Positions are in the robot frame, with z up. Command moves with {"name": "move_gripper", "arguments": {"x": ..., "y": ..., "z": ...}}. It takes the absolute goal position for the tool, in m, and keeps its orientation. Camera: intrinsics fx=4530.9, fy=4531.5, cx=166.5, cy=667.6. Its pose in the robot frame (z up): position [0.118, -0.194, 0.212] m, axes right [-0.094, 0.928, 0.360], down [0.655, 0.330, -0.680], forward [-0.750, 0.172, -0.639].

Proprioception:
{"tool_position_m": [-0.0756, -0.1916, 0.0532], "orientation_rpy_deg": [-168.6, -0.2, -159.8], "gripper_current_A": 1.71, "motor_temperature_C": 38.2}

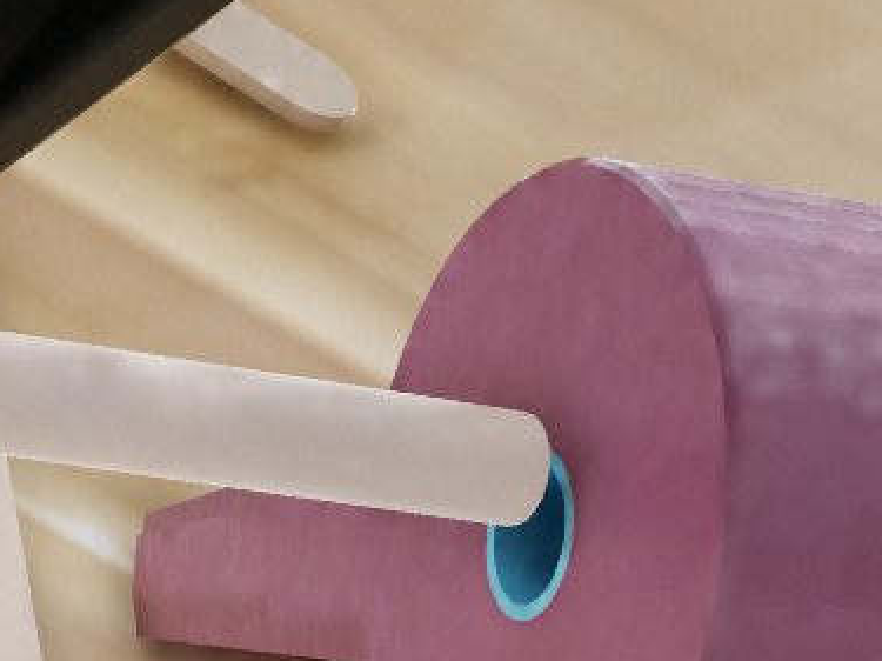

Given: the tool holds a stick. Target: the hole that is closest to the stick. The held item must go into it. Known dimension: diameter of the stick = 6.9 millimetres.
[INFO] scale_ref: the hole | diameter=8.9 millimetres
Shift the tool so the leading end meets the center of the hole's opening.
{"name": "move_gripper", "arguments": {"x": -0.0766, "y": -0.1889, "z": 0.0481}}
